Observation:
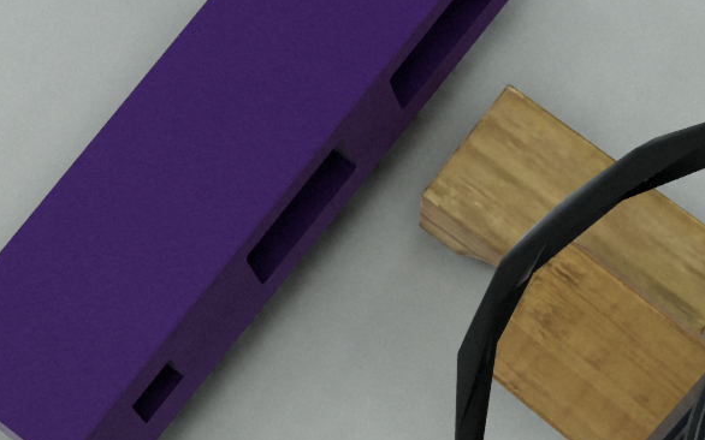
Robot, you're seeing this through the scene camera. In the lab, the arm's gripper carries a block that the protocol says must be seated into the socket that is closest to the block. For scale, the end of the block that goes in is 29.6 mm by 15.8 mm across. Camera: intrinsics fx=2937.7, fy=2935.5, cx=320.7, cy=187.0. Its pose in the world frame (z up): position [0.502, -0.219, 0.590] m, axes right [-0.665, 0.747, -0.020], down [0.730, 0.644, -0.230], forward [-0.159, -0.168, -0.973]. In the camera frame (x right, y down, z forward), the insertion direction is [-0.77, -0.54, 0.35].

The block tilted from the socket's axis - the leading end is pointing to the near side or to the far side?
far side
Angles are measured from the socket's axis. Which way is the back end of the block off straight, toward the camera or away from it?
Toward the camera, by 7°.
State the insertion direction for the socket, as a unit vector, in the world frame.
[0.06, -0.98, -0.21]
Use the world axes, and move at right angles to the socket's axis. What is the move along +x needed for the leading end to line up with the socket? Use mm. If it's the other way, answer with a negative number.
11.4
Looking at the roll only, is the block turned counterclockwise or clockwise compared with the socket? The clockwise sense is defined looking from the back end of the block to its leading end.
counterclockwise
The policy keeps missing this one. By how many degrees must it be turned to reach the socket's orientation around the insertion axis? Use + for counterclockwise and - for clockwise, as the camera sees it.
-16°
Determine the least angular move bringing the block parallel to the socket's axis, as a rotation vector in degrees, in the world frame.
[-6, -1, 5]
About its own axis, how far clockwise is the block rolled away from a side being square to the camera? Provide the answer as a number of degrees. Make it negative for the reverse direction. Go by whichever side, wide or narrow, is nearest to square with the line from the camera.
-6
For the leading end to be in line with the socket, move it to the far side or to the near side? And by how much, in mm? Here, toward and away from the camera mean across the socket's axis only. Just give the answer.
near side, 3.9 mm
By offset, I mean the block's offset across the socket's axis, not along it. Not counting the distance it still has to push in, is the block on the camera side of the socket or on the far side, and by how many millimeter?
On the far side, 3.9 mm.
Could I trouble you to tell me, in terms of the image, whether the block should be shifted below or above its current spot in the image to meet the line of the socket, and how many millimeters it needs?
Below, 10.9 mm
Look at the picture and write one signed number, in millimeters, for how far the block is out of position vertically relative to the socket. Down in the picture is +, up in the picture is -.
-10.9 mm
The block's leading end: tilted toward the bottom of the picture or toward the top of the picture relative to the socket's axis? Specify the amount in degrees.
up, 4 degrees
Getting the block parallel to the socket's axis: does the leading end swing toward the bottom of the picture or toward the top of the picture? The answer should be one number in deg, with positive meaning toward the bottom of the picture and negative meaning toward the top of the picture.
4
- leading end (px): [529, 302]
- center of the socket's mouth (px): [302, 212]
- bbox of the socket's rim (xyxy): [245, 137, 357, 285]
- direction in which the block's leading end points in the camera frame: [-0.69, -0.56, 0.46]
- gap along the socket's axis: 47.1 mm
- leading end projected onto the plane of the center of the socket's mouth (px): [339, 170]
